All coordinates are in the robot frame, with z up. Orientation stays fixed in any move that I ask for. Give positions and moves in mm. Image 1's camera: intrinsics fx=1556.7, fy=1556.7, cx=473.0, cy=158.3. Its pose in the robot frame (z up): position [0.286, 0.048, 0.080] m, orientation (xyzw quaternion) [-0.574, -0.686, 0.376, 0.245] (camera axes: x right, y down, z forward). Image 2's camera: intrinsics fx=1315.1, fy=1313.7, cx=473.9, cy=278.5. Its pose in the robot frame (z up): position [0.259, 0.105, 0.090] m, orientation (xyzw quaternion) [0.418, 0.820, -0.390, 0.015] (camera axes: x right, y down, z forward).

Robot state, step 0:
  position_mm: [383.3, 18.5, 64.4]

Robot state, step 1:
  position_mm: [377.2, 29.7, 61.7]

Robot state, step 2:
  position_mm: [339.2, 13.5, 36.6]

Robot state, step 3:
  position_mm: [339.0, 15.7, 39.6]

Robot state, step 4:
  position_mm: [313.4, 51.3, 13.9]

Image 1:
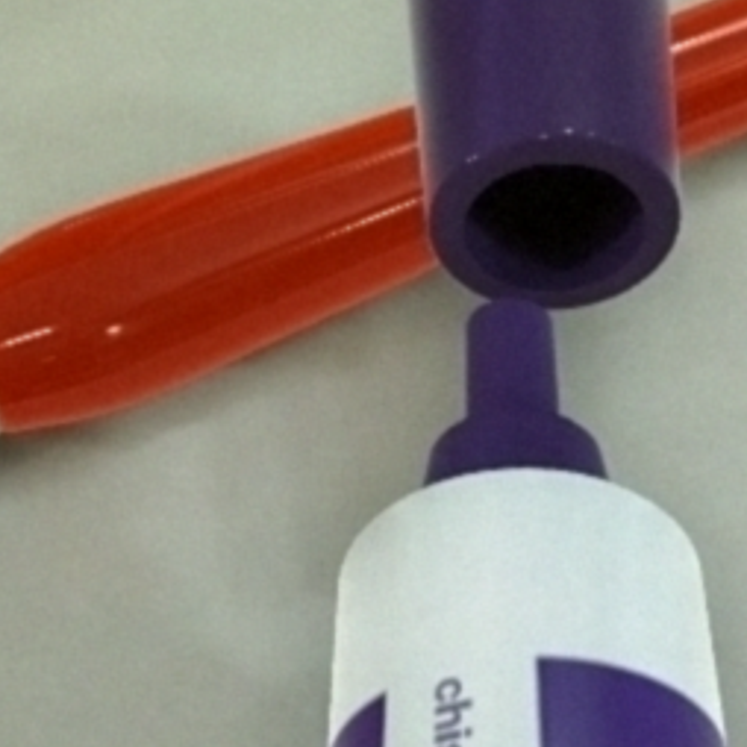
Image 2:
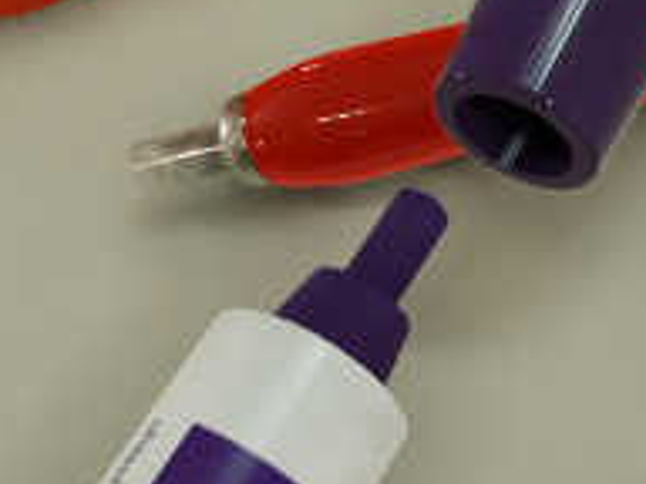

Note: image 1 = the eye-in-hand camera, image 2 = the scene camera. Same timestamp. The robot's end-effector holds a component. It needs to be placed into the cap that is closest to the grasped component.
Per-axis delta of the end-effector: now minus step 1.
[-63.8, 21.6, -47.8]

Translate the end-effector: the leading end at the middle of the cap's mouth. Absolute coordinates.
[305.0, 52.3, 12.7]

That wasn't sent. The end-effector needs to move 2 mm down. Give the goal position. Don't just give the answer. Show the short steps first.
Now at [313.4, 51.3, 13.9]
Move by [0.0, 0.0, -2.0]
x: 313.4 + 0.0 = 313.4
y: 51.3 + 0.0 = 51.3
z: 13.9 - 2.0 = 11.9
Final answer: [313.4, 51.3, 11.9]
